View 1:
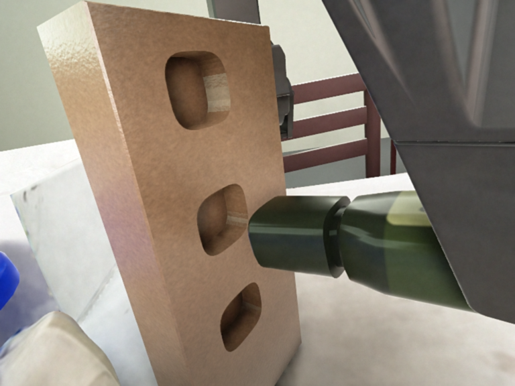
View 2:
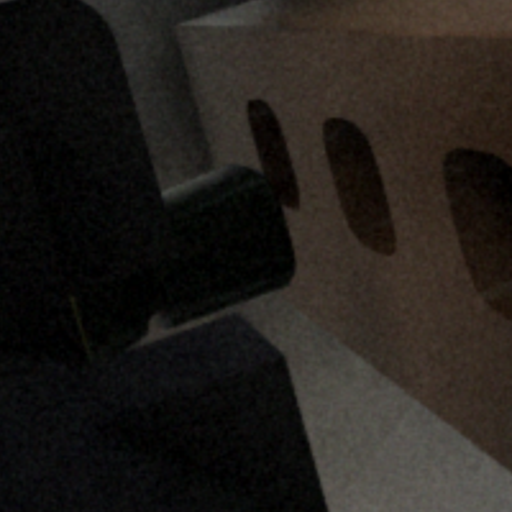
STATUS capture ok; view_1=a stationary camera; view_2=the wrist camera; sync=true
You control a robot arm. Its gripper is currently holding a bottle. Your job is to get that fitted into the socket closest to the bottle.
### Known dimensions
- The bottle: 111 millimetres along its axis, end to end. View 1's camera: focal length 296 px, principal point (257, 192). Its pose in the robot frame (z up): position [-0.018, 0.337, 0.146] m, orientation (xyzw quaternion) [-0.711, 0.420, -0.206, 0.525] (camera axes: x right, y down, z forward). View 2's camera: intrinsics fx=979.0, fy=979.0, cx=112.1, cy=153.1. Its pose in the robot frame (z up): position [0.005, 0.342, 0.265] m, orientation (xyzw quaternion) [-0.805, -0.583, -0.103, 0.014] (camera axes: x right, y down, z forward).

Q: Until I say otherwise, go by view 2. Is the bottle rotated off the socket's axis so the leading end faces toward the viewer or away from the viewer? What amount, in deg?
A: Away, 7°
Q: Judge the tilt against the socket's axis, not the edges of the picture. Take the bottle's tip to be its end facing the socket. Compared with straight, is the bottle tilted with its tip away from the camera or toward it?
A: It's tilted with its tip away from the camera.
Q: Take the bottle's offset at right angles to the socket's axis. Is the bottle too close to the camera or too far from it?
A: Too far
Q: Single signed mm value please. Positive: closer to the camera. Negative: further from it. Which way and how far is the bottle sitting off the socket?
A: -1.7
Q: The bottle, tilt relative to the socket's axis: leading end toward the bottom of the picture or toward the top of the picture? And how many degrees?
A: Up, 1°
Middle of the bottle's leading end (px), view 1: (268, 229)
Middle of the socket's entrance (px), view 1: (225, 218)
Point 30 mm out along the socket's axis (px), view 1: (300, 233)
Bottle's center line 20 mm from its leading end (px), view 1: (325, 234)
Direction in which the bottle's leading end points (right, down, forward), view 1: [-0.78, 0.01, 0.63]
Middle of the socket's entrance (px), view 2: (357, 186)
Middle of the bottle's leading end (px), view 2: (265, 221)
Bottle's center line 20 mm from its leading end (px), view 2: (165, 260)
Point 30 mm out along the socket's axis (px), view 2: (204, 241)
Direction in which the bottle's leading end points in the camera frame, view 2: [0.91, -0.31, 0.26]
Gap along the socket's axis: 17.8 mm
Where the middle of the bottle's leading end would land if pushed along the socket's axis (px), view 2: (355, 189)
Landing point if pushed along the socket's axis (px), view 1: (227, 221)
